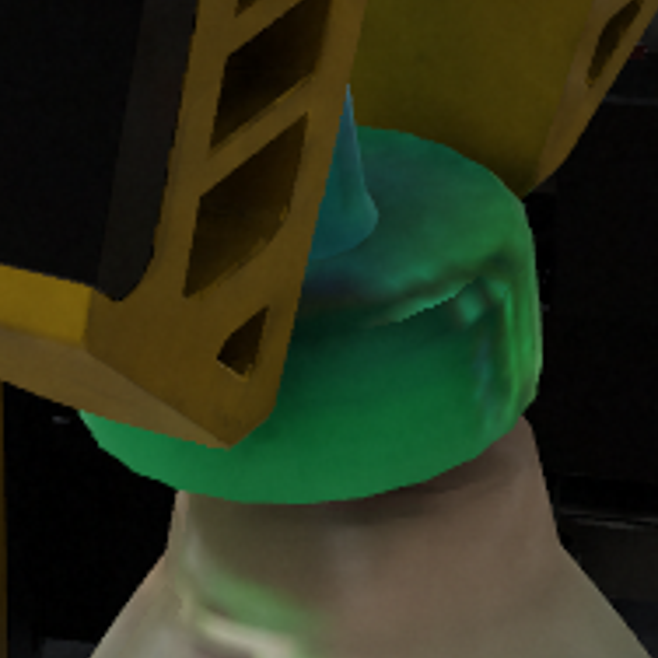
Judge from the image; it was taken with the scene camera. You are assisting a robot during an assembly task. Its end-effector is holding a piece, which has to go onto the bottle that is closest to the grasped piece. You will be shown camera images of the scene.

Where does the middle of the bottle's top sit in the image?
[358, 439]

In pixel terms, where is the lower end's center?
[307, 382]

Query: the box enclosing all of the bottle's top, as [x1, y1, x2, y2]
[183, 372, 537, 511]

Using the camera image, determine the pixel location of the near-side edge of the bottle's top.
[361, 512]

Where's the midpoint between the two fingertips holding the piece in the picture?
[313, 303]

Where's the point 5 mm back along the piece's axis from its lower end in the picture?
[302, 321]

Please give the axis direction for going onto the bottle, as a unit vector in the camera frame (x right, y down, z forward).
[0.08, 0.92, 0.39]

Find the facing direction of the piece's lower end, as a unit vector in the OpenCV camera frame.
[0.14, 0.83, 0.54]

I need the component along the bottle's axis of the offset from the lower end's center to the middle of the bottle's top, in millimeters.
5.0 mm

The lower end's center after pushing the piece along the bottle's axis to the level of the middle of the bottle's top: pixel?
[309, 448]

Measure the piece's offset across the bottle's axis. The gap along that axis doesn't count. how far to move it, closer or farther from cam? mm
farther, 1.4 mm

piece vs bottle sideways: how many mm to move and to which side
3.4 mm, right

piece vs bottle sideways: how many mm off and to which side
3.4 mm, left

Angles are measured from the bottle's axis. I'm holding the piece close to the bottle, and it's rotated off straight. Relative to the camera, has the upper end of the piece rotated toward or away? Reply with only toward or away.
toward

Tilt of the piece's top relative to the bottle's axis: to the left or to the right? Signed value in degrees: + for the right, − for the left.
-2

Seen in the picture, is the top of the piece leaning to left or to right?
left

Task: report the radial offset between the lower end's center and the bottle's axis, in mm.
3.7 mm
